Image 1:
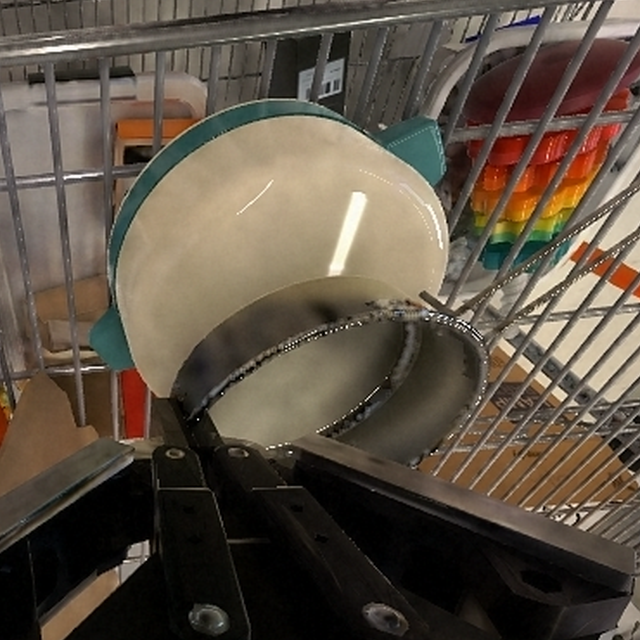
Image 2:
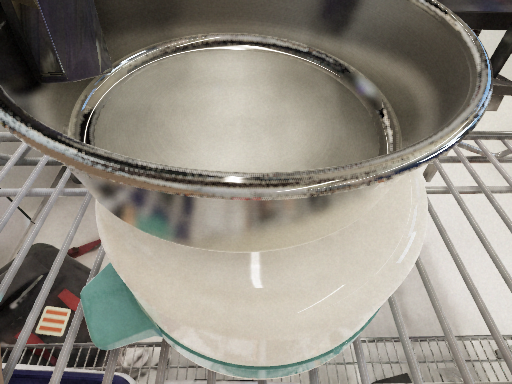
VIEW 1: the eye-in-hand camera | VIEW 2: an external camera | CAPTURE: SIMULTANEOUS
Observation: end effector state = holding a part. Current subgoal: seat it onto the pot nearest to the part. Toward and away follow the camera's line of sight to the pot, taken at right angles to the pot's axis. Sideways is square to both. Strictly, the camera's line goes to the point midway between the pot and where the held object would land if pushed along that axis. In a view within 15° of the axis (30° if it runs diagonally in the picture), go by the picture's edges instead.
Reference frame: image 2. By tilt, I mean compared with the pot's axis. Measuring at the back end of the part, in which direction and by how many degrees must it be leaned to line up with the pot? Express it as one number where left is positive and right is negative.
+3°

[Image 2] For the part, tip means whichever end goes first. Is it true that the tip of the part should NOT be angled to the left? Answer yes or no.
yes

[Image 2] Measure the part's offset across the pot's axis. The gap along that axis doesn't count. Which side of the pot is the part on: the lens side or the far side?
the lens side

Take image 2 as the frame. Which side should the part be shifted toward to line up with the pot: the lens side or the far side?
the far side

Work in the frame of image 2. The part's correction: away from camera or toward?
Away from the camera.

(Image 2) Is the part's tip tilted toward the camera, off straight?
No.

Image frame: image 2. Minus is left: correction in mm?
7.1 mm

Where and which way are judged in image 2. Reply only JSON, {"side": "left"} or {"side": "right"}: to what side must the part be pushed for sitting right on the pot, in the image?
{"side": "right"}
